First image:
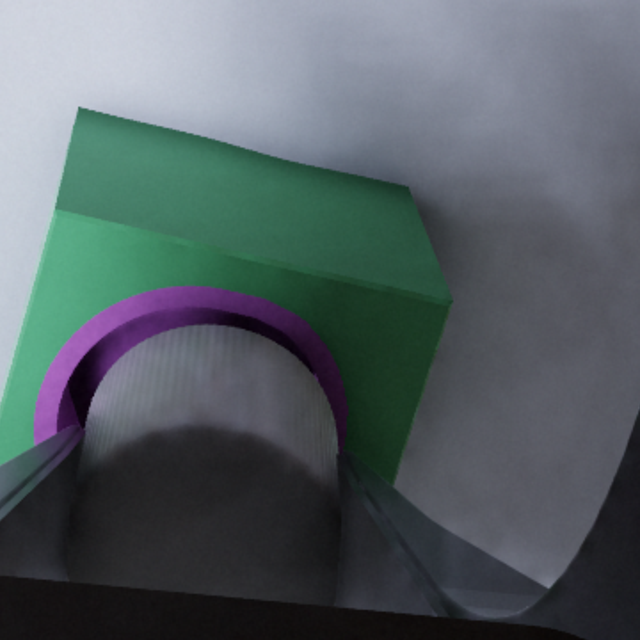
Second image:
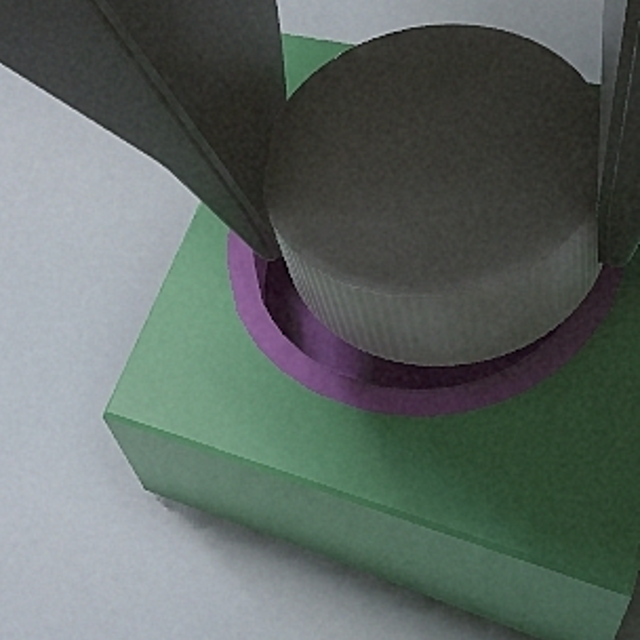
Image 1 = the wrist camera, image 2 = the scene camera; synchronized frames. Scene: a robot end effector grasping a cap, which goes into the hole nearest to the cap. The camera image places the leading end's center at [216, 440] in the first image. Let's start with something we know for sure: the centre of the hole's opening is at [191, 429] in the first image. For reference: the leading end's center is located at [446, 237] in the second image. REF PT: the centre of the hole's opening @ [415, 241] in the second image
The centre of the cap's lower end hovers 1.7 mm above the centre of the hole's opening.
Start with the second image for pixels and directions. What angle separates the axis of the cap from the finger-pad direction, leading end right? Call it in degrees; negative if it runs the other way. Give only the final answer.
0
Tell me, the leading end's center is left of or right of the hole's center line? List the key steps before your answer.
Leading end at [446, 237], hole at [415, 241]
Gap along the axis ≈ 1.7 mm
Pushed straight in, it lands at [446, 244]
Its miss has a component of 30.7 px right
Scale that way ≈ 8.59 px/mm
Offset = 30.7 / 8.59 = 3.6 mm
So: Right
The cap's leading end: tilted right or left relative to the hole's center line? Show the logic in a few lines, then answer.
Leading end at [446, 237]
10 mm back along its center line: [438, 193]
If it were straight, that would be at [446, 193]
The difference has a component of 7.4 px left
At about 9.22 px/mm, that's 7.4 / 9.22 = 0.8 mm
Its back end leans asin(0.8 / 10) = 5° that way, so its leading end points right
So: Right
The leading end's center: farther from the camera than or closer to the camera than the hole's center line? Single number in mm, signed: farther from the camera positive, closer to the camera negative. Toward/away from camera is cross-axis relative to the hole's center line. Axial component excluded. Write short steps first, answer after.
The second image: leading end at [446, 237], hole at [415, 241]
The first image: leading end at [216, 440], hole at [191, 429]
Let g be the gap along the axis, d the offset away from the second image's camera, and s the offset to the right in the second image
s ≈ 3.6 mm
In the second image it looks 0.3 mm out along the axis: 0.51 g + 0.86 d - 0.02 s = 0.3
In the first image it looks 1.4 mm out along the axis: 0.68 g - 0.73 d - 0.04 s = 1.4
Solving: g = 1.7 mm, d = -0.6 mm
So: -0.6
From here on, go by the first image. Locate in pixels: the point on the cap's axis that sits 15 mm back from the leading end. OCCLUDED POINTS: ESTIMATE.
[210, 537]
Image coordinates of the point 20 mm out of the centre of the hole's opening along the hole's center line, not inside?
[192, 561]
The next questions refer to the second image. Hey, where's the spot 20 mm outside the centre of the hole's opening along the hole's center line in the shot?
[411, 150]
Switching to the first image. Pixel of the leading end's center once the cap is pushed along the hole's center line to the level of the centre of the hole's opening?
[216, 430]
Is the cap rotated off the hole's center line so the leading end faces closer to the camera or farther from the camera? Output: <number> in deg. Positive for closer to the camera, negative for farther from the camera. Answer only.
0
